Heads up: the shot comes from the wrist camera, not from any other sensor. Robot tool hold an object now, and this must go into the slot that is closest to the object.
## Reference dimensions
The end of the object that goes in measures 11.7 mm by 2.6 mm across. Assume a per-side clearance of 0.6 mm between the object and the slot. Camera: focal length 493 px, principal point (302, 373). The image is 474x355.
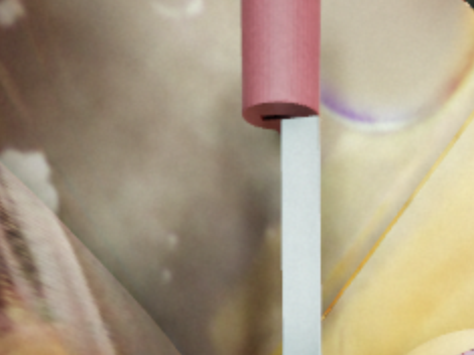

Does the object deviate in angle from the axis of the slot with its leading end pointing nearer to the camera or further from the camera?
Further
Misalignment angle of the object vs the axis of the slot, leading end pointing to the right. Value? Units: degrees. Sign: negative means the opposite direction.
0
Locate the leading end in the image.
(300, 119)
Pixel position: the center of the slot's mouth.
(280, 117)
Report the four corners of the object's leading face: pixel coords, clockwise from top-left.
(281, 118), (318, 115), (319, 119), (282, 123)
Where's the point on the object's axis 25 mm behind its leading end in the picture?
(300, 199)
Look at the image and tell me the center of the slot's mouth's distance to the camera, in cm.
17.6 cm
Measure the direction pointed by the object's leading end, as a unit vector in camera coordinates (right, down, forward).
[0.00, -1.00, 0.03]
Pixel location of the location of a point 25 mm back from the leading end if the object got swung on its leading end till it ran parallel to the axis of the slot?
(299, 203)
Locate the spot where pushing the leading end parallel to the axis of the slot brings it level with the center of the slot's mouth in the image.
(300, 111)
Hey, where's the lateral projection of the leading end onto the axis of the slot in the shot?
(280, 124)
